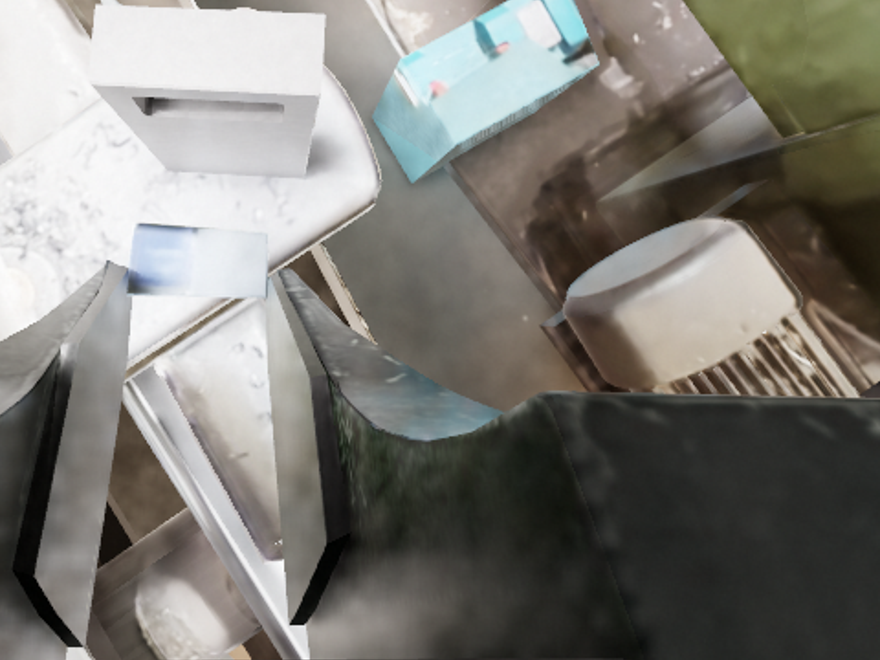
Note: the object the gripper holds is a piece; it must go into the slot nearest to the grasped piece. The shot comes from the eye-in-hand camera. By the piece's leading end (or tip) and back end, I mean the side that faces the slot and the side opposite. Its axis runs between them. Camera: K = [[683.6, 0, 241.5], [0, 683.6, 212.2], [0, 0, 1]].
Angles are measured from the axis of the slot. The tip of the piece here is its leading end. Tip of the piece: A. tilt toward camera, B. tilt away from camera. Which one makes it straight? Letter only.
B
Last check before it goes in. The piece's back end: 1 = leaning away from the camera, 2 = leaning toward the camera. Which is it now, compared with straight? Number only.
1
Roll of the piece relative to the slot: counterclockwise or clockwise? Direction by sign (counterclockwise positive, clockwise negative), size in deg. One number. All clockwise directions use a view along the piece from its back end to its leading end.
-7
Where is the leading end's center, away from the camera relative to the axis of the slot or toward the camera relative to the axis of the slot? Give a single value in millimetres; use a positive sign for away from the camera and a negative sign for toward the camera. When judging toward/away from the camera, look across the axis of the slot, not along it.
11.3
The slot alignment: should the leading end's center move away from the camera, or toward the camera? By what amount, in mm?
toward, 11.3 mm
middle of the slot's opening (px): (210, 110)
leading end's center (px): (201, 228)
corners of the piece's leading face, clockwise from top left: (132, 221), (270, 231), (263, 235), (138, 225)
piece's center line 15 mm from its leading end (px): (195, 297)
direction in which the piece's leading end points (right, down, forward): [0.07, -0.99, 0.09]
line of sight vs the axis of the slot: 75 deg
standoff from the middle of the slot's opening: 23.6 mm
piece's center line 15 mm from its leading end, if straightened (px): (196, 297)
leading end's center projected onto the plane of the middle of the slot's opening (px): (209, 123)
